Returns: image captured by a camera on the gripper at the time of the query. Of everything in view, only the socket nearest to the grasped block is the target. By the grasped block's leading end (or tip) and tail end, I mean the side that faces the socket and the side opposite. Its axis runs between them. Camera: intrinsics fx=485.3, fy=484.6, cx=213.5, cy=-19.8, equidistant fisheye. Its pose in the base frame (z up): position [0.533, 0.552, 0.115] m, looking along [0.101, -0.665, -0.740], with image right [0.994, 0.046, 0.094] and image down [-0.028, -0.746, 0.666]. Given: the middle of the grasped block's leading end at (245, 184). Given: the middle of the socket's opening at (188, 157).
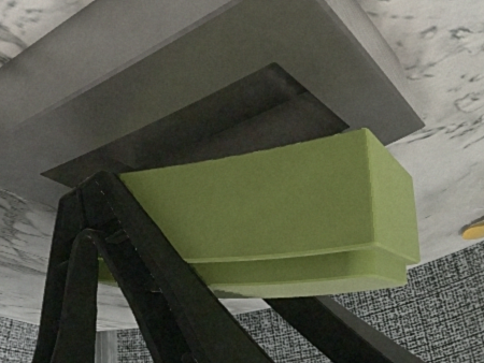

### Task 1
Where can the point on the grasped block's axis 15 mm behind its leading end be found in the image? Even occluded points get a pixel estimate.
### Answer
(242, 253)

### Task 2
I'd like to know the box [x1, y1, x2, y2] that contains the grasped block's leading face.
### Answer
[85, 126, 412, 213]

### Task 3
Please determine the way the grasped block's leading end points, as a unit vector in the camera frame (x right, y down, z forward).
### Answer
[0.06, -0.75, 0.66]

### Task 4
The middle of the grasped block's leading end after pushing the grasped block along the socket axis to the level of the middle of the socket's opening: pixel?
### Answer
(240, 151)

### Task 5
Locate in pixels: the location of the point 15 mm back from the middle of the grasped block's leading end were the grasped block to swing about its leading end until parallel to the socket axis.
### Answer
(255, 251)

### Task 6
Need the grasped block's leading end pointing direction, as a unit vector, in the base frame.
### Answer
[0.15, 0.12, -0.98]

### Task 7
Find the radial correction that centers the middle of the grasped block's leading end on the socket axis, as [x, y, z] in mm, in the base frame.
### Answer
[-11.4, -1.6, 0.0]

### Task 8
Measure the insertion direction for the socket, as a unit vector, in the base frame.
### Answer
[0.00, 0.00, -1.00]

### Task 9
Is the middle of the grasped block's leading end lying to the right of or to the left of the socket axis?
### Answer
right

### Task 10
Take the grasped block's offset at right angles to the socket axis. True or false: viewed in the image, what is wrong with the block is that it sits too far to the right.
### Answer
True

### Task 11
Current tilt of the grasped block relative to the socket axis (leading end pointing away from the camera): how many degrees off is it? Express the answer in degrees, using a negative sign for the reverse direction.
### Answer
-6

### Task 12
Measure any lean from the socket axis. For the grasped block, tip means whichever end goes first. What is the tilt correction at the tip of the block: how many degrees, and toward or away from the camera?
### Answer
6° away from the camera

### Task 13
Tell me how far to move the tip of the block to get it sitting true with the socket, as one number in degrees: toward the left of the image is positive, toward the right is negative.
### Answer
9°

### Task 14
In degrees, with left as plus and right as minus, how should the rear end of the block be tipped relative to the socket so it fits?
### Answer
-9°

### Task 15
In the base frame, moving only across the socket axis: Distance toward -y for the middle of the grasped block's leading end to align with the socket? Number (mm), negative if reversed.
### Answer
2

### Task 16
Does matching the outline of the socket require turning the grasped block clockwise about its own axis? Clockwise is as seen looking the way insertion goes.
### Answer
no
